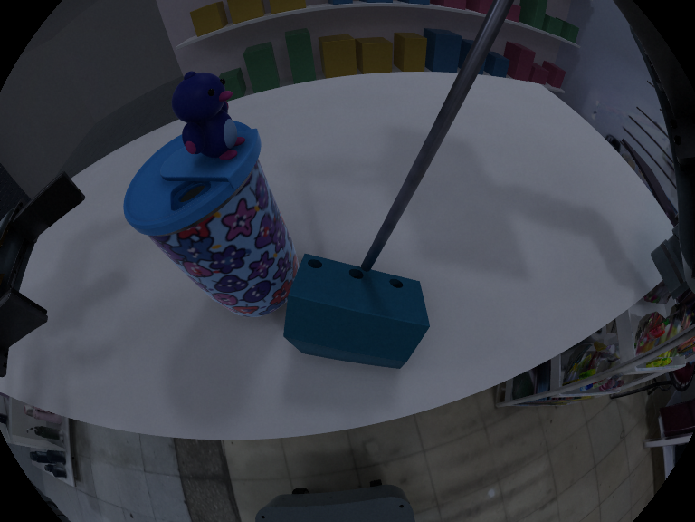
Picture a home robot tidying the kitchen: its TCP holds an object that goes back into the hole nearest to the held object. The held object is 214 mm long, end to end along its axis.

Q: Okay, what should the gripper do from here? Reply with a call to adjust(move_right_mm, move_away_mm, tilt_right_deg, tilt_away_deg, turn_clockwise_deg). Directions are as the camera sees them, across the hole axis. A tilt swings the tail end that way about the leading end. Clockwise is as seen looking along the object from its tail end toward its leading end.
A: adjust(-4.0, -1.7, -7, 19, 0)
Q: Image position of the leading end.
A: (365, 267)
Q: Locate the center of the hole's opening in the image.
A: (356, 273)
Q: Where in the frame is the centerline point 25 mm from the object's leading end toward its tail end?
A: (381, 240)
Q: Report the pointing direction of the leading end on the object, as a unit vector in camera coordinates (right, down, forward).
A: [-0.27, 0.56, 0.78]
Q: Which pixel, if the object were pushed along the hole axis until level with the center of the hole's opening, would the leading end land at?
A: (363, 274)
